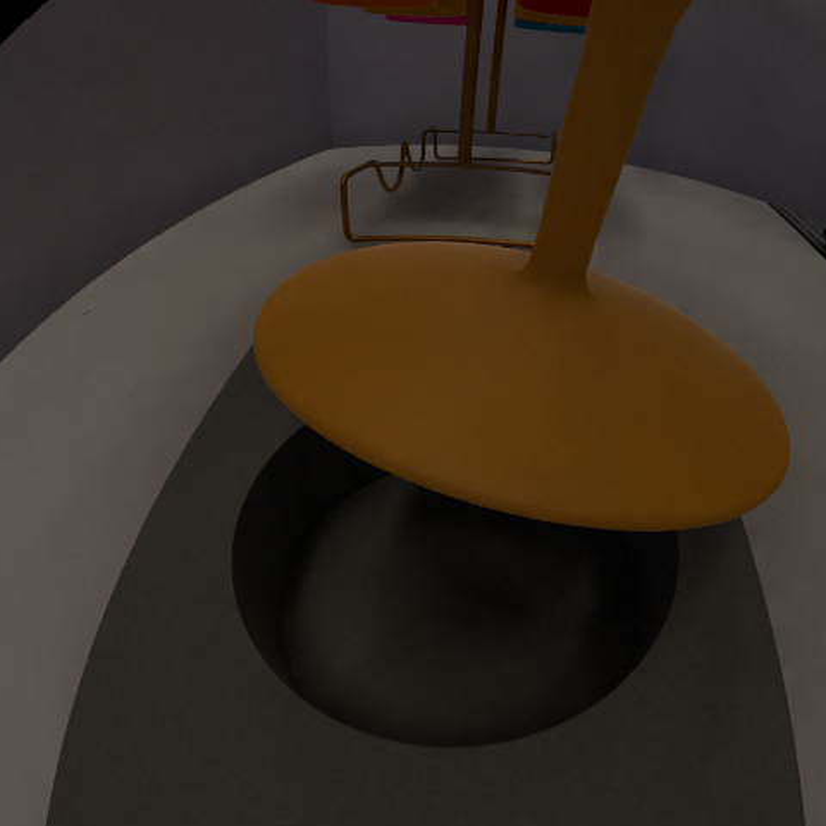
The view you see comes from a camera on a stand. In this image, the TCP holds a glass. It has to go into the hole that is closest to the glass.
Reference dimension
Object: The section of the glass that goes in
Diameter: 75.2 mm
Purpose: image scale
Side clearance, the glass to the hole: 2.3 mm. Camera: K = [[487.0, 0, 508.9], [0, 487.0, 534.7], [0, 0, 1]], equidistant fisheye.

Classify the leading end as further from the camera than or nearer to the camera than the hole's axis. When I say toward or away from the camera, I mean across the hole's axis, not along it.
further
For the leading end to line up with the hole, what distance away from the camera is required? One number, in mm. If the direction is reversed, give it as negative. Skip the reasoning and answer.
-7.8
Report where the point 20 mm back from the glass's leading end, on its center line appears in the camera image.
[578, 195]
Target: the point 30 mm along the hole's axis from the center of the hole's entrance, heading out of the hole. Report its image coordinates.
[449, 363]
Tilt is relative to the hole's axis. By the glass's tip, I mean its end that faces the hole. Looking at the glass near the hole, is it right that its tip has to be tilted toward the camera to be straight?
No
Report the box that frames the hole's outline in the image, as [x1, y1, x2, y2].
[231, 375, 678, 747]
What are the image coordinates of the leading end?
[539, 331]
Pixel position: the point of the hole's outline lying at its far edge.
[468, 375]
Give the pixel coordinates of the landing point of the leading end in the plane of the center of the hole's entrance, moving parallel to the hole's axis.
[520, 480]
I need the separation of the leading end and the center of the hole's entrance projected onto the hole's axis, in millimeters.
31.1
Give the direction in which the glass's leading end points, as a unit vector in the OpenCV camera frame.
[-0.21, 0.66, 0.72]
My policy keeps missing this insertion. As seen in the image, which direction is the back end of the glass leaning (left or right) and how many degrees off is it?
Right, 8 degrees
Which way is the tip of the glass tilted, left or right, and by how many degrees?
Left, 8 degrees
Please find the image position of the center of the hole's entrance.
[453, 510]
